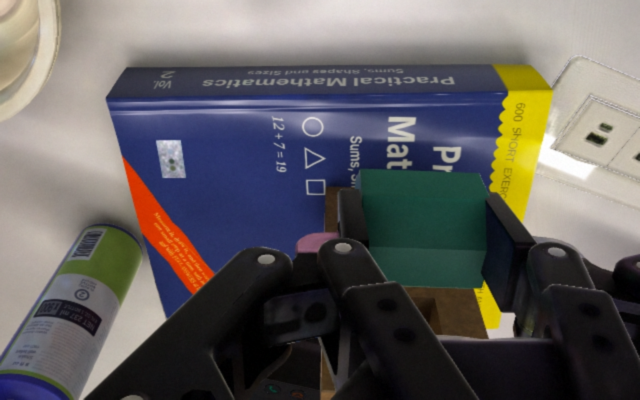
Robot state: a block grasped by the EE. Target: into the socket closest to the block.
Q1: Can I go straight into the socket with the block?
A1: No. Move the block 2 mm left and 9 mm away from the camera. Then push it straight in.
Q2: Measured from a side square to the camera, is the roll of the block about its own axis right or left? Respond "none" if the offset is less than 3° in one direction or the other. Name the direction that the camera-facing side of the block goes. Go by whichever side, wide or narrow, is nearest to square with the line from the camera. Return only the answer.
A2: Right
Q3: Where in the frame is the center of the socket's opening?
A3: (392, 330)
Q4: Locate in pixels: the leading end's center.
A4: (407, 271)
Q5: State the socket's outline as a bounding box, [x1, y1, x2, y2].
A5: [342, 294, 450, 372]
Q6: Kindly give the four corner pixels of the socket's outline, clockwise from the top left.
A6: (342, 294), (434, 297), (450, 372), (343, 369)
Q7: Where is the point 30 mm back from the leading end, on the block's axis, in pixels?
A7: (419, 203)
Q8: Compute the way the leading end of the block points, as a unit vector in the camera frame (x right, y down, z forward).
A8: [-0.04, 0.82, 0.57]
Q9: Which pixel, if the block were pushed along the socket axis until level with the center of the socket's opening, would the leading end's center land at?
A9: (394, 349)
